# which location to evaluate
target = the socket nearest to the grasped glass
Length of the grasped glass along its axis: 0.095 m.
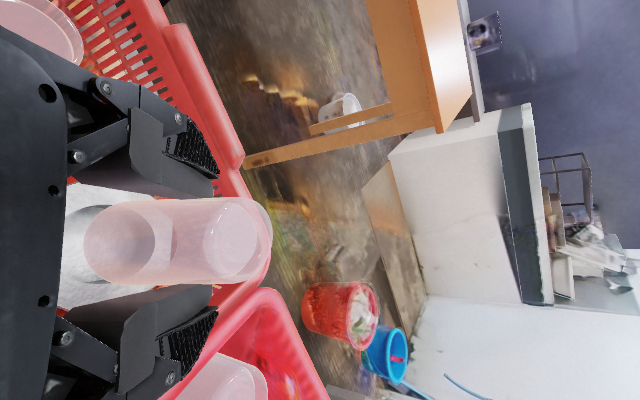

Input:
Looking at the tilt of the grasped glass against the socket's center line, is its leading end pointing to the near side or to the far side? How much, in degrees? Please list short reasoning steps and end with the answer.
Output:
If it were straight, the grasped glass would be seen about 23° from end-on
It's seen about 33° from end-on
Its tail end leans 33 - 23 = 10° to the far side, so its leading end points to the near side
=> near side, 10°
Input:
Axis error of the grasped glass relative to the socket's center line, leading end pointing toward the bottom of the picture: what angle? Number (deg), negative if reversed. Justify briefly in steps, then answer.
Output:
Leading end at (137, 242)
50 mm back along its center line: (189, 241)
If it were straight, that would be at (176, 240)
The difference has a component of 1.2 px toward the bottom of the picture
At about 1.69 px/mm, that's 1.2 / 1.69 = 0.7 mm
Its tail end leans asin(0.7 / 50) = 1° that way, so its leading end points toward the top of the picture
=> -1
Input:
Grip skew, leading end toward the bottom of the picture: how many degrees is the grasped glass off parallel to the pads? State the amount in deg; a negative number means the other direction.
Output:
-1
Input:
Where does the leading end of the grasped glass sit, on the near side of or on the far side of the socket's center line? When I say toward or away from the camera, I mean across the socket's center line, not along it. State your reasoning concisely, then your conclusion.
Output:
Leading end at (137, 242), socket at (108, 243)
Gap along the axis ≈ 39.2 mm
Pushed straight in, it lands at (113, 243)
Its miss has a component of 5.0 px to the far side
Scale that way ≈ 1.52 px/mm
Offset = 5.0 / 1.52 = 3.3 mm
=> far side
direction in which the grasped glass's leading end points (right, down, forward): [-0.90, 0.07, 0.43]
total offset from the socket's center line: 3.3 mm
